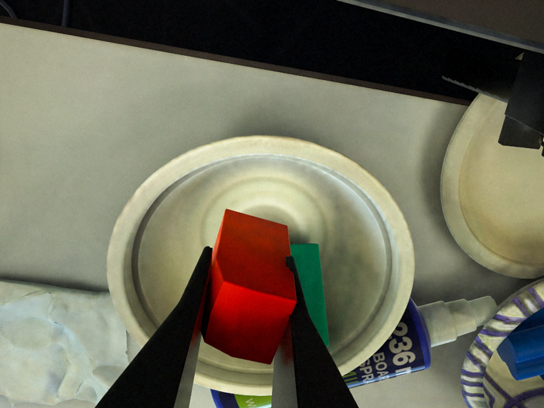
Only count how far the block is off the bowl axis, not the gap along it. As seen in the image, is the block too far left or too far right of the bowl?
Too far left
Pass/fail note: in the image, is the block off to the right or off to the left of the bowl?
Off to the left
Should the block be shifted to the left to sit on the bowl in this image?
No
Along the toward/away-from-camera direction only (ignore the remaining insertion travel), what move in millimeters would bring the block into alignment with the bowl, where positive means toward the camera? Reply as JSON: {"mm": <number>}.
{"mm": -29.0}
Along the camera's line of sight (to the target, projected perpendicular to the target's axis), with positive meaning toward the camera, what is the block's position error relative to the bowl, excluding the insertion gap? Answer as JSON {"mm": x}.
{"mm": 29.0}
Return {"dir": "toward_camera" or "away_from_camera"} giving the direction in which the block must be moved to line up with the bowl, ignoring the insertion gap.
{"dir": "away_from_camera"}
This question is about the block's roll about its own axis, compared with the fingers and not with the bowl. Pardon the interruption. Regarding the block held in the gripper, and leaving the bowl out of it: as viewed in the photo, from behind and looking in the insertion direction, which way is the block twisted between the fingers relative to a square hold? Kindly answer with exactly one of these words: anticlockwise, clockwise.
clockwise
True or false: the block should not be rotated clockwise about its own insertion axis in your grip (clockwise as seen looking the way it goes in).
True
